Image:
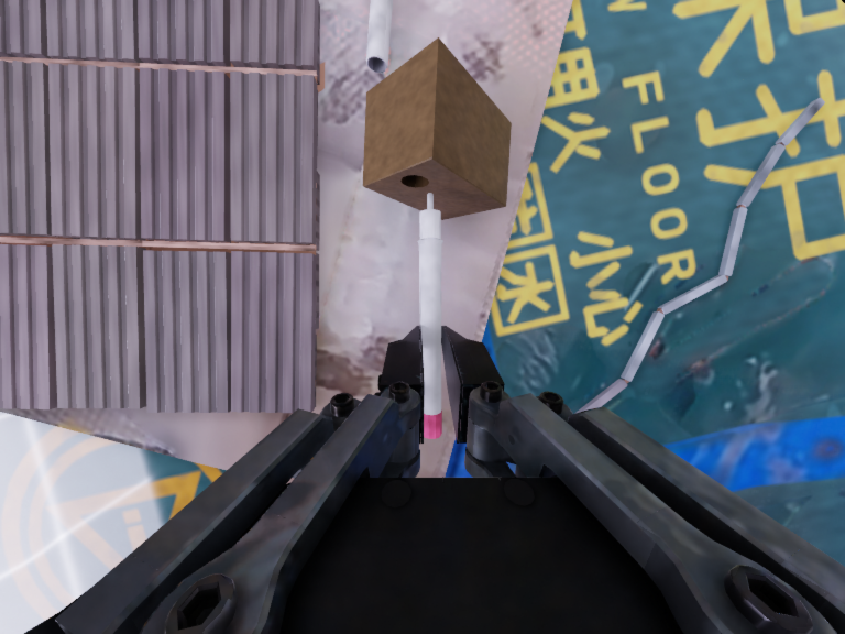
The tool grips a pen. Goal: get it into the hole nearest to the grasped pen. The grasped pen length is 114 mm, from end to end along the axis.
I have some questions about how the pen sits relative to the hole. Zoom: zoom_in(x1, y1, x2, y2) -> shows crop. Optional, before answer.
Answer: zoom_in(350, 160, 510, 320)
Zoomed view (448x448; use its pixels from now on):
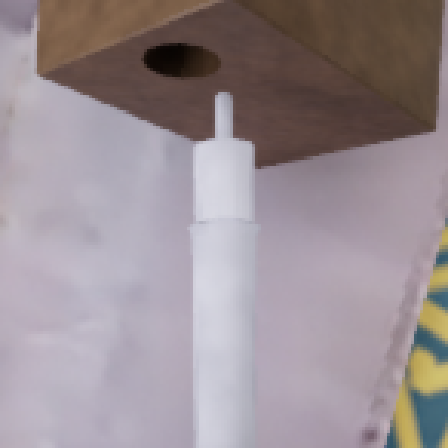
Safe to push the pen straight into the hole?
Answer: Not yet. Swing the pen's back end 3° to the left and 4° nearer to the camera, pivoting on its leading end. Move the pen 6.9 mm to the left and 1.5 mm nearer to the camera. Then guide it straight in.
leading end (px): [223, 92]
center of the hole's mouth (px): [181, 61]
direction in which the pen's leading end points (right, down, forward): [-0.01, -0.99, -0.12]
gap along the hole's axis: 3.7 mm
